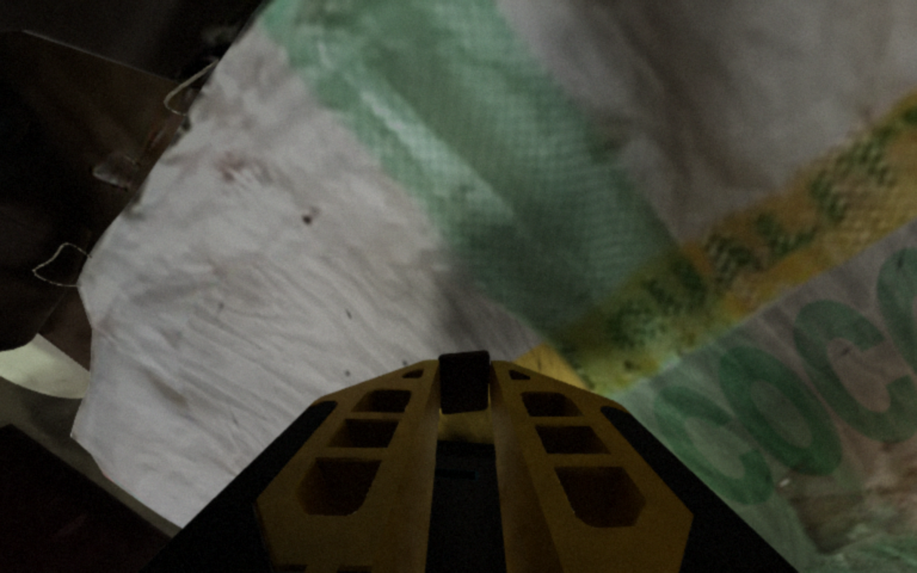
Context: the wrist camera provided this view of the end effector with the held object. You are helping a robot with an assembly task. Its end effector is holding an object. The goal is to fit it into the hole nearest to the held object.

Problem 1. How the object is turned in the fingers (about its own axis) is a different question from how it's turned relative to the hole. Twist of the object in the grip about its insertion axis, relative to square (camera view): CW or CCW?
CCW

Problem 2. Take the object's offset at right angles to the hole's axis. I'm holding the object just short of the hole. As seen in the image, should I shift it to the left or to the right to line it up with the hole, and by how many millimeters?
To the left, 4.5 mm

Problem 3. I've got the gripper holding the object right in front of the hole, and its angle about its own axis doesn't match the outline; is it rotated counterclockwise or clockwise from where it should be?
It's rotated 12° counterclockwise from where it should be.

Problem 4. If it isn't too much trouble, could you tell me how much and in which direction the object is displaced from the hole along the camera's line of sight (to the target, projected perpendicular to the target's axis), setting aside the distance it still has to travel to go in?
4.4 mm away from the camera

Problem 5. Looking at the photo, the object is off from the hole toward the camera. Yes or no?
No

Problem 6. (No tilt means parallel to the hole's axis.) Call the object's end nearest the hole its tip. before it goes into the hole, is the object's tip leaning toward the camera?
yes

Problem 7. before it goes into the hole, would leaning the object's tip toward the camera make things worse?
yes

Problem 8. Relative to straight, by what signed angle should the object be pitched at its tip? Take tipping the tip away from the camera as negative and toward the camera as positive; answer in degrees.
-5°
